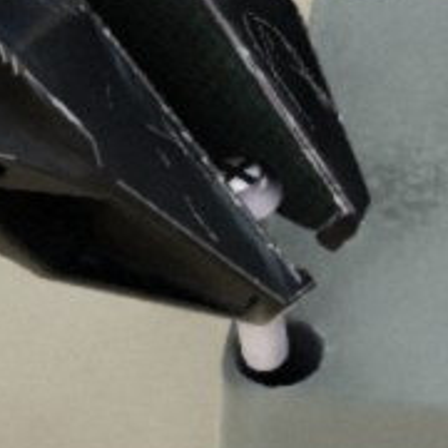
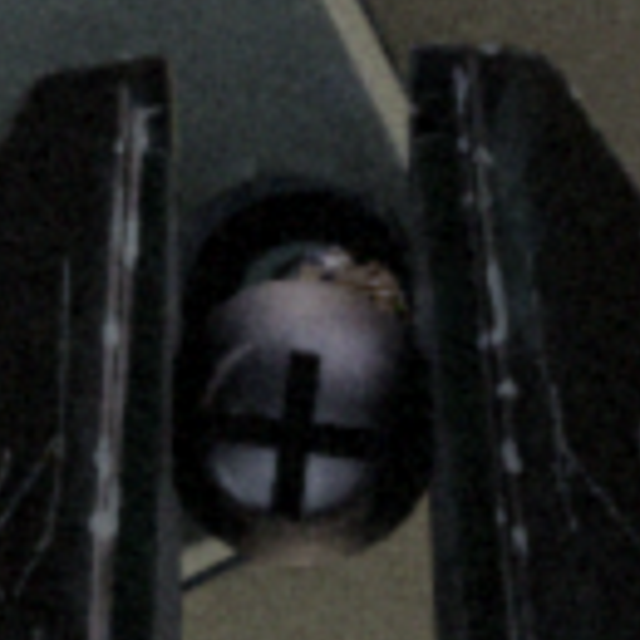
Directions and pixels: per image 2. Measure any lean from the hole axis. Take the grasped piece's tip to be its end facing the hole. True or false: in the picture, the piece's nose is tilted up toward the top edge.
True
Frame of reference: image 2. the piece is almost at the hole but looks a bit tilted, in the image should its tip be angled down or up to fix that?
its tip should be angled down.
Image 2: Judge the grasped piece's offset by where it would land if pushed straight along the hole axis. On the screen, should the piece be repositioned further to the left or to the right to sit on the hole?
It should be repositioned further to the left.
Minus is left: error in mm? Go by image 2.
1.8 mm
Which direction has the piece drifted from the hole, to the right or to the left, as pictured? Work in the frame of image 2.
It has drifted to the right.
